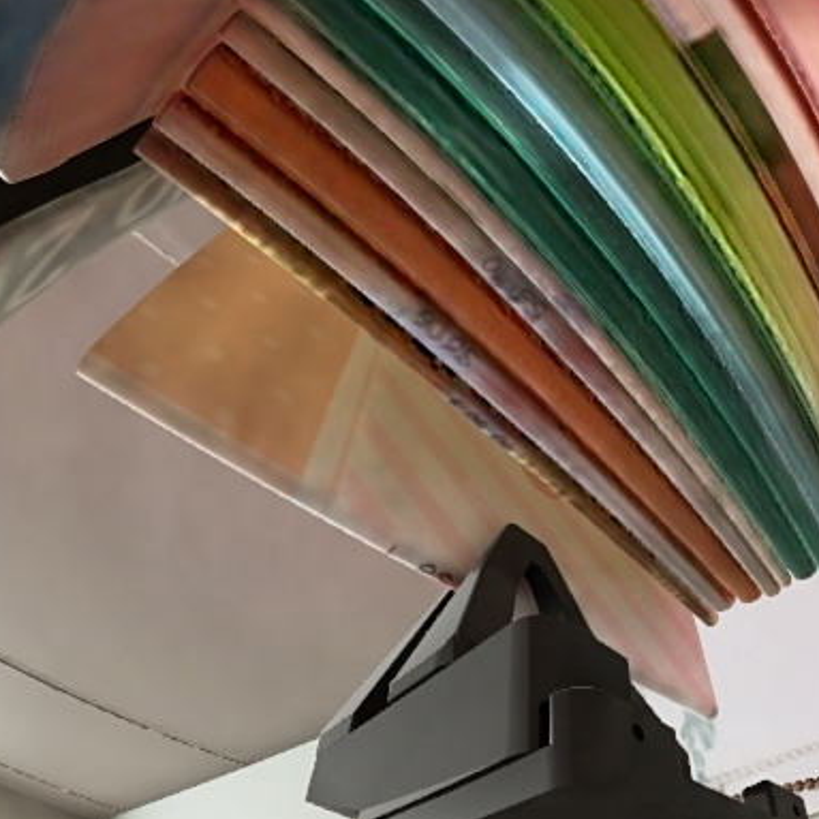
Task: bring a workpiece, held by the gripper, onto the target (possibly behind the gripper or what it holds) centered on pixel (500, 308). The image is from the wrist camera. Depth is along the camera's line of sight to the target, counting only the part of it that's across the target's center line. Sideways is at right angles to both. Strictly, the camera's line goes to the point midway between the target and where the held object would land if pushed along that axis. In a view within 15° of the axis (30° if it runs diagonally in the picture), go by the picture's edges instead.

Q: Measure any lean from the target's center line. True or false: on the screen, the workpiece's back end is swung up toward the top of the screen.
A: False
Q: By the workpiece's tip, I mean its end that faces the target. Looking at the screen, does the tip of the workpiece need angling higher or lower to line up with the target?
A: Lower
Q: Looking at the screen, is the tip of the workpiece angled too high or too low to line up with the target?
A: Too high
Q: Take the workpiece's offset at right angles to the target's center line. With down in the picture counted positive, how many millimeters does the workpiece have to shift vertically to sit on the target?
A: -26.1 mm
